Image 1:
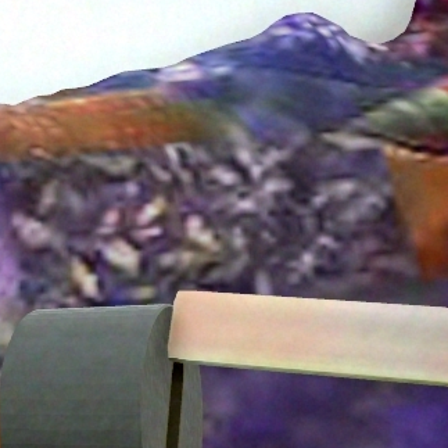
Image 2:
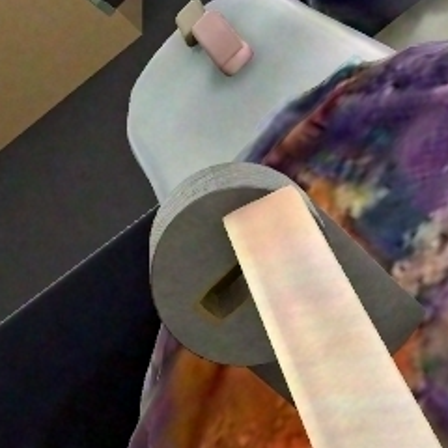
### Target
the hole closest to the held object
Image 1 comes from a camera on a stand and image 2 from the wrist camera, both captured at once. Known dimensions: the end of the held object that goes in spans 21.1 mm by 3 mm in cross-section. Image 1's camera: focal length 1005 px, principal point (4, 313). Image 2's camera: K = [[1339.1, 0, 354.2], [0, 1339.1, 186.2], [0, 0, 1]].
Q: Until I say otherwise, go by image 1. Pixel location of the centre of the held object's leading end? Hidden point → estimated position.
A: (169, 324)
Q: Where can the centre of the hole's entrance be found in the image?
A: (174, 413)
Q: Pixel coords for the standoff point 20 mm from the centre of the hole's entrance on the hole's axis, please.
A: (262, 414)
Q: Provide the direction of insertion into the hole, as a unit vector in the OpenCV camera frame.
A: [-0.90, 0.04, 0.44]
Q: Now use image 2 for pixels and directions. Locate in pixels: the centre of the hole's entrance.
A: (245, 277)
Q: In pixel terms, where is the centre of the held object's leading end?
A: (259, 202)
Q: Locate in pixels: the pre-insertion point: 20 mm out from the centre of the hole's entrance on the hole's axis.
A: (251, 299)
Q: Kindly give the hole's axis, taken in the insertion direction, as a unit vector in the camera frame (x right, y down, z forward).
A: [-0.16, -0.21, 0.97]
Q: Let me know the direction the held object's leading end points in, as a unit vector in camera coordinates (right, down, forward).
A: [-0.24, -0.36, 0.90]
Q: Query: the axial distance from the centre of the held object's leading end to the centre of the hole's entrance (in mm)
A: 1
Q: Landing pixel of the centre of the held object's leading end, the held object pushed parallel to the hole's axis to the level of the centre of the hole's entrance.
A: (259, 202)
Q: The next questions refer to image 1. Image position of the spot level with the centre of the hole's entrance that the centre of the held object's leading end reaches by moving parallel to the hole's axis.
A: (165, 324)
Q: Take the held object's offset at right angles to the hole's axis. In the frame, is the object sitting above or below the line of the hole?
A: Above
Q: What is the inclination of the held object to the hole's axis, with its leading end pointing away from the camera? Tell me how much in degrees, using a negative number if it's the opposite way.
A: -9
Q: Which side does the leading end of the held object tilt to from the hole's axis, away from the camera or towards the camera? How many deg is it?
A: 9° towards
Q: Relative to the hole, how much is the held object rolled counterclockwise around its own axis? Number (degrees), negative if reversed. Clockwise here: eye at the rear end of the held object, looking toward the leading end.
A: -20
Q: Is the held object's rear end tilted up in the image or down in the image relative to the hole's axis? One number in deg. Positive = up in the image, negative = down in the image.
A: -6
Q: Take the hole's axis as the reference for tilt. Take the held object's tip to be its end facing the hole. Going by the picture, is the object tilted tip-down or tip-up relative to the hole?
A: tip-up
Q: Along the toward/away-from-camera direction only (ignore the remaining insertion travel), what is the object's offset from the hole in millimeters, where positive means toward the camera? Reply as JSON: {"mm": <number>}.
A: {"mm": 6}
